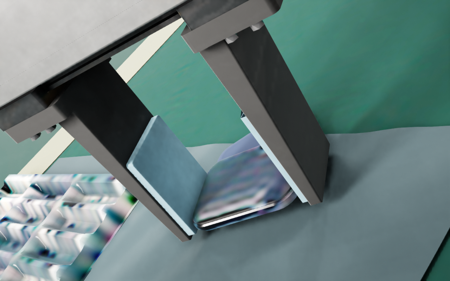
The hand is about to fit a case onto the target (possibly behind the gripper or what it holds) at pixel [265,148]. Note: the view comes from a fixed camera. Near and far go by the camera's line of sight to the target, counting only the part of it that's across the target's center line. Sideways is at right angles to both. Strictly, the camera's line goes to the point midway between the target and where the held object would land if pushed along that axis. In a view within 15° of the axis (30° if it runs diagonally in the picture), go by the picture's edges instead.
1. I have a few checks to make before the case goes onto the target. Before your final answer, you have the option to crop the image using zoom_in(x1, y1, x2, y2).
zoom_in(170, 21, 430, 281)
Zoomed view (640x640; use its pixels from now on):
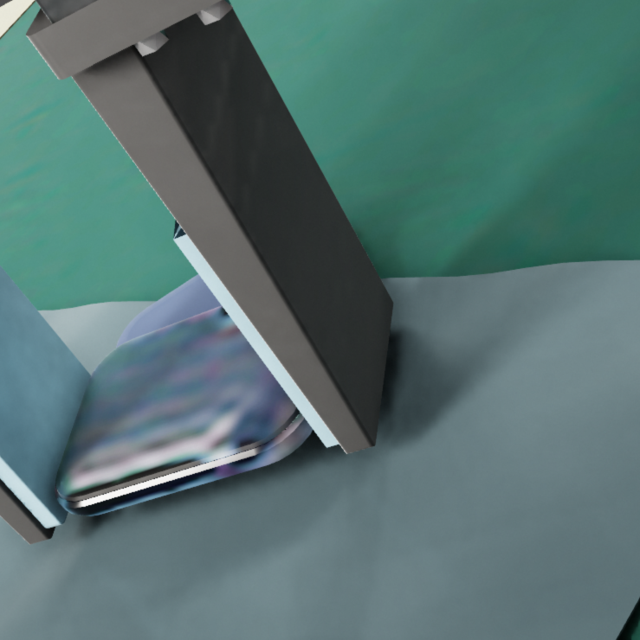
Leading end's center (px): (207, 403)
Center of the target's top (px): (234, 313)
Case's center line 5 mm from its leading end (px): (189, 381)
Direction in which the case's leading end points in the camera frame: [0.56, 0.70, 0.45]
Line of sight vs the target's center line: 58°
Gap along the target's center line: 2.1 mm
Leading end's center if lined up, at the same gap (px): (227, 305)
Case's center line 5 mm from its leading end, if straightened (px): (189, 382)
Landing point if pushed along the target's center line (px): (214, 412)
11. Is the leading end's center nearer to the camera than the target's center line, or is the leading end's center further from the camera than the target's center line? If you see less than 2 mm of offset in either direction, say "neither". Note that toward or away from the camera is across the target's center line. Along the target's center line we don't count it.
Nearer
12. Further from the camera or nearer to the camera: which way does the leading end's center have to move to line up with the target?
Further
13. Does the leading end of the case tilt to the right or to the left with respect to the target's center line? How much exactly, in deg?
1° left
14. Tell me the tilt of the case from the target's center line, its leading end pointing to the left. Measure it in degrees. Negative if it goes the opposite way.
1
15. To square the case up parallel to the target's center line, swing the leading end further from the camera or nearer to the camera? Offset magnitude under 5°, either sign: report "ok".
ok
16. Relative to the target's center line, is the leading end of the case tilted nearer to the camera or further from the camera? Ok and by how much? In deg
2° nearer
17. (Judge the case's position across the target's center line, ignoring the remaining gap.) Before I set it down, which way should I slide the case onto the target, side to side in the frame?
Right
